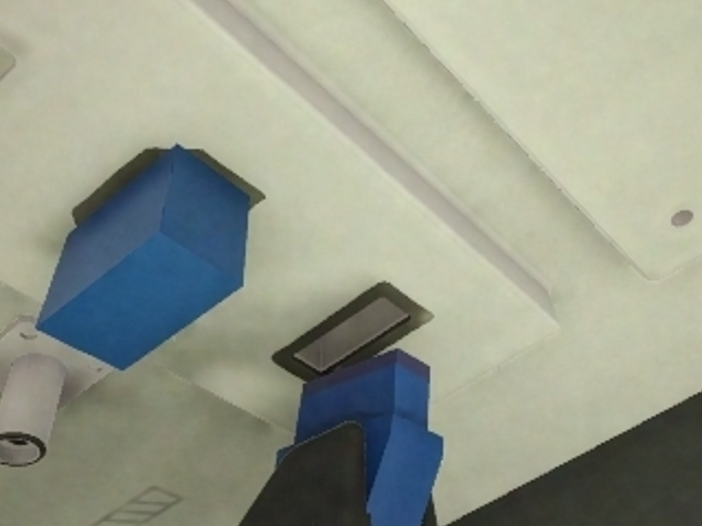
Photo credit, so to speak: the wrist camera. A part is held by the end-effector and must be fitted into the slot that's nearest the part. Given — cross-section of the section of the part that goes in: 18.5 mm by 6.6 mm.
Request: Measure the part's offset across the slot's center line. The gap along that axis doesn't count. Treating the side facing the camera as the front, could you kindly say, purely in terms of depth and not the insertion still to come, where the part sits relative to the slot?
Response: In front of it

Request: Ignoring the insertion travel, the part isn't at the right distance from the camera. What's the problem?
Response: It's too close to the camera.

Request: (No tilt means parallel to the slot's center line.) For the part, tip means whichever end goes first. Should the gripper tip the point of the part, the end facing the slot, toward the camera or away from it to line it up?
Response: Away from it

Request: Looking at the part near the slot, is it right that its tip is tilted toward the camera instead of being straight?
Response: Yes

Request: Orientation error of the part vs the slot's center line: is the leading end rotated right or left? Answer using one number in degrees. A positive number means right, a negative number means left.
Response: 11

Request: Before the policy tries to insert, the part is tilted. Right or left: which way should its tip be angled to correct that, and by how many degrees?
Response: Left, 11 degrees

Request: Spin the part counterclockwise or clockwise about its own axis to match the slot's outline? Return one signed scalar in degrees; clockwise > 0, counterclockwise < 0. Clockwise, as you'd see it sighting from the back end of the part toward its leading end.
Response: 4
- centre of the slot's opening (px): (350, 338)
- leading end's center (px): (364, 375)
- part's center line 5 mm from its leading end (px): (361, 410)
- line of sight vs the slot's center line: 50°
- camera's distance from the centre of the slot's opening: 12.4 cm
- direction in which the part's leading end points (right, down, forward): [0.06, -0.77, 0.64]
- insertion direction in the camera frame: [-0.13, -0.62, 0.78]
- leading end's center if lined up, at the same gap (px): (357, 410)
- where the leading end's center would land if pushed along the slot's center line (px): (356, 303)
